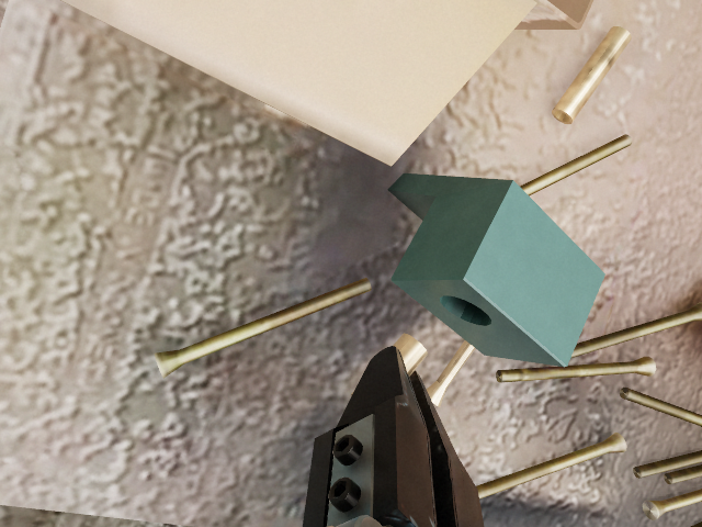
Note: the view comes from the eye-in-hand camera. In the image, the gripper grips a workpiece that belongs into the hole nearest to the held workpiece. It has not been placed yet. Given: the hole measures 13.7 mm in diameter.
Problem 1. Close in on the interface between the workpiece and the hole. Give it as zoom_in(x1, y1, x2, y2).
zoom_in(330, 220, 540, 430)
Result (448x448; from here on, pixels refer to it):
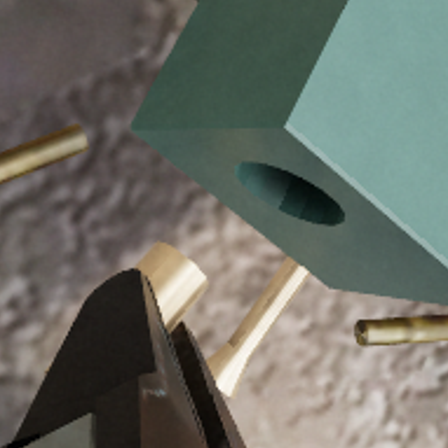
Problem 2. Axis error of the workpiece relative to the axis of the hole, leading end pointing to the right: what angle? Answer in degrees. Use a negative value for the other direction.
12
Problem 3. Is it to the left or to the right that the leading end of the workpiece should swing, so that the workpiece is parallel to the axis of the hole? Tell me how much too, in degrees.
12° left
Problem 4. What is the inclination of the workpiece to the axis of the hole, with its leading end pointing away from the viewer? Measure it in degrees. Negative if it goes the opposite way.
2
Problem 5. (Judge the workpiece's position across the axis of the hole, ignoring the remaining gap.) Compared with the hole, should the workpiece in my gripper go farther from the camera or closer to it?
It should go closer to the camera.
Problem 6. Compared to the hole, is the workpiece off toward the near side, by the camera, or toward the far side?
Toward the far side, 9.4 mm.
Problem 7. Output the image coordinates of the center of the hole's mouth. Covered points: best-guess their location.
[288, 194]
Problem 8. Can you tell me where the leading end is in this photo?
[181, 265]
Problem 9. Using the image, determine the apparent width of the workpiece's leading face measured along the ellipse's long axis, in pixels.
70
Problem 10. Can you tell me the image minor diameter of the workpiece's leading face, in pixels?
19
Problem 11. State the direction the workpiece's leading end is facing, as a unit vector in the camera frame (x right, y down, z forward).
[0.65, -0.69, 0.30]
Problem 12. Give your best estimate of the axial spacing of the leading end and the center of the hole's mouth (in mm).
11.2
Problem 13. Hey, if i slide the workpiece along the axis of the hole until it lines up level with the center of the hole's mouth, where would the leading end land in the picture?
[221, 188]
